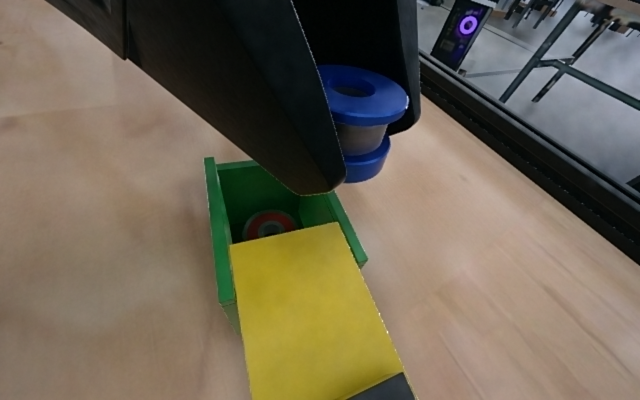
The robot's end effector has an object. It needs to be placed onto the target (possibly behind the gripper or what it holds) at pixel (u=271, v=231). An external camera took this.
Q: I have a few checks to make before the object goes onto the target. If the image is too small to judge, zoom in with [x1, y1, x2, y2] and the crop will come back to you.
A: [170, 10, 500, 340]
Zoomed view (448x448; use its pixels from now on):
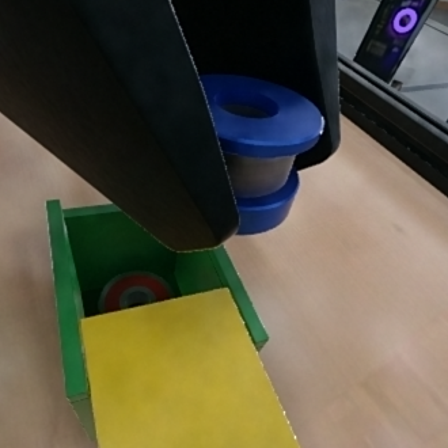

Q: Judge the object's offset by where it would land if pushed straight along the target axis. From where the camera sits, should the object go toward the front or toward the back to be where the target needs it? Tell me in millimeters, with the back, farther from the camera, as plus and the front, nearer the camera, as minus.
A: +1.2 mm

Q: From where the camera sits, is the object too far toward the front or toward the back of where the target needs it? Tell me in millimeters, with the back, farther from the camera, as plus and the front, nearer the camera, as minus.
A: -1.2 mm

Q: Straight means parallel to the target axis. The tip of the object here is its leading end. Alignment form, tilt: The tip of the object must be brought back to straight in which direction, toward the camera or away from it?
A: The tip must be brought back 4° away from the camera.

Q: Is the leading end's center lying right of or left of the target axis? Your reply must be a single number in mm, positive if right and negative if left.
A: 13.9

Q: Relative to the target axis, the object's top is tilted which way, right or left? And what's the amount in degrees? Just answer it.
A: left, 3°

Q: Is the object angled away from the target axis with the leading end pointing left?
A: no
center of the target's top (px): (138, 301)
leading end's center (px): (227, 193)
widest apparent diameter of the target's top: 79 px
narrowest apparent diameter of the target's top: 66 px
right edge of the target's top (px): (176, 306)
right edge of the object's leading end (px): (289, 201)
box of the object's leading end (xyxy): [164, 159, 289, 237]
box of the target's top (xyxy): [97, 270, 176, 337]
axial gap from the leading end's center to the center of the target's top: 39.1 mm
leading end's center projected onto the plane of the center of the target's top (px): (193, 313)
